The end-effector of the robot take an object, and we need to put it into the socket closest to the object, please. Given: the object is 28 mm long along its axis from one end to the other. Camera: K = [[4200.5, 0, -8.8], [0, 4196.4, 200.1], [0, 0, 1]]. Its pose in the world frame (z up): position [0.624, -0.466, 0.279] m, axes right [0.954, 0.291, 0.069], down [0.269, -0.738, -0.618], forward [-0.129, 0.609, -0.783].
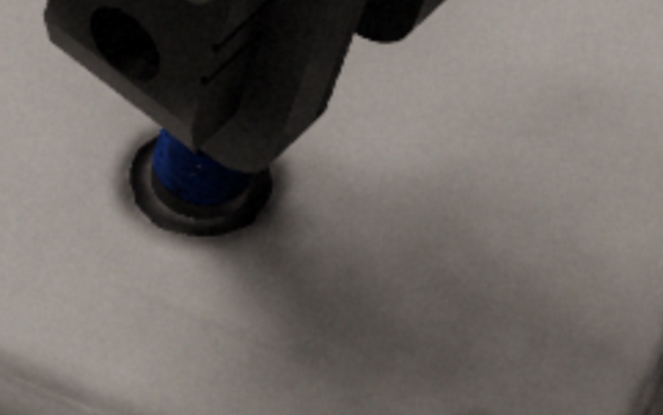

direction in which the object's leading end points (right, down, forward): [-0.14, 0.56, 0.81]

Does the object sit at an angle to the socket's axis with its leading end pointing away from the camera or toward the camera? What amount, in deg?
3 degrees away

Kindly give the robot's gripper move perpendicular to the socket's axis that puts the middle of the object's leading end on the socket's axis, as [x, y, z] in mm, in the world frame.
[0.1, -0.5, 0.0]
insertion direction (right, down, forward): [-0.07, 0.62, 0.78]

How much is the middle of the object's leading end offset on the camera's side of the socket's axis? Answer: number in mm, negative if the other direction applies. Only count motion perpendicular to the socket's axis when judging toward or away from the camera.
0

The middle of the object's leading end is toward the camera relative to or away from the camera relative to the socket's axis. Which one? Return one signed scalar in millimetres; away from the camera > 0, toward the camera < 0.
0
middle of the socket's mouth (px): (200, 179)

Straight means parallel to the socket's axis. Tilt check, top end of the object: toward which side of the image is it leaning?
Right

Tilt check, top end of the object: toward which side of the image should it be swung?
Left
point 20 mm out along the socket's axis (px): (227, 19)

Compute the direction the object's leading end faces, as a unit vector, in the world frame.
[-0.09, 0.04, -1.00]
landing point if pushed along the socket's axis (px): (200, 175)
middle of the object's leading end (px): (202, 167)
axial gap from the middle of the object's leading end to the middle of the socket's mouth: 1 mm
